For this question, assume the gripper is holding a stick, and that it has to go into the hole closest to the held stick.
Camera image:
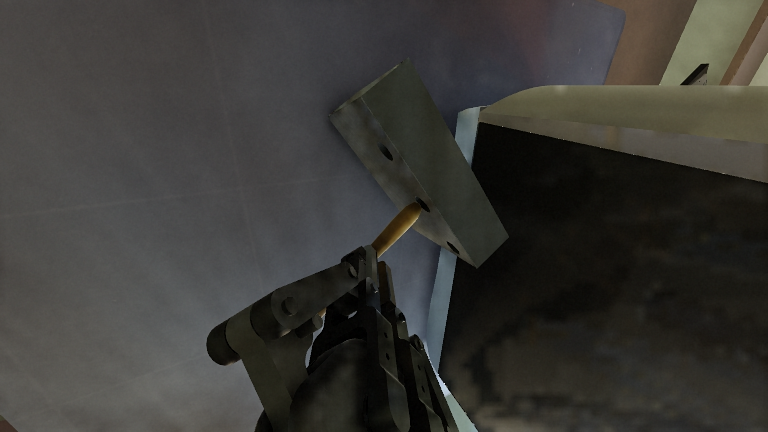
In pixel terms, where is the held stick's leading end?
(418, 204)
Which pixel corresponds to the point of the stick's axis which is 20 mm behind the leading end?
(402, 222)
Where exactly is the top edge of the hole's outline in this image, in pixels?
(415, 196)
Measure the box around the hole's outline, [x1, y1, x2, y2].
[415, 196, 430, 212]
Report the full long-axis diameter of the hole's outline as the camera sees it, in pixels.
21
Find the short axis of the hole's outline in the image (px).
5
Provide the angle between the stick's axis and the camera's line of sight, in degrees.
64
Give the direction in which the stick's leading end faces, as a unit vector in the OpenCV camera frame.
[0.67, -0.67, 0.33]
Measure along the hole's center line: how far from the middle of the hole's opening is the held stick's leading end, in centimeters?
0.2 cm
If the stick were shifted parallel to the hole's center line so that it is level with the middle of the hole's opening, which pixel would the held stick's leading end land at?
(420, 202)
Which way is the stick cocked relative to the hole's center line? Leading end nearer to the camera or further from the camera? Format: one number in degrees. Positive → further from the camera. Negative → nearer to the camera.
+12
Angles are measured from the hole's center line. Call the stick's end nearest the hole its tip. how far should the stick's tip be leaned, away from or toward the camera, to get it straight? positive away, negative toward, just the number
-12°
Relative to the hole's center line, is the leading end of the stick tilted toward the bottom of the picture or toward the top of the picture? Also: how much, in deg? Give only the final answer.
4° up
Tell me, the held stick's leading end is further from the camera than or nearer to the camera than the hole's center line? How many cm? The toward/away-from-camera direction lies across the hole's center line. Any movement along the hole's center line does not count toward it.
Unclear from this view: probably between 0.2 cm nearer and 1.1 cm further. I'd look again from closer, or from another side.
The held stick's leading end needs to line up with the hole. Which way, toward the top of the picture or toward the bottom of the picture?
Down
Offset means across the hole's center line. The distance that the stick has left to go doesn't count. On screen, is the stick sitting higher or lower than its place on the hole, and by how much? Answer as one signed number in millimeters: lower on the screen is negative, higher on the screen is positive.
+2 mm
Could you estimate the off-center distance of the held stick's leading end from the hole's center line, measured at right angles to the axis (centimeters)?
0.2
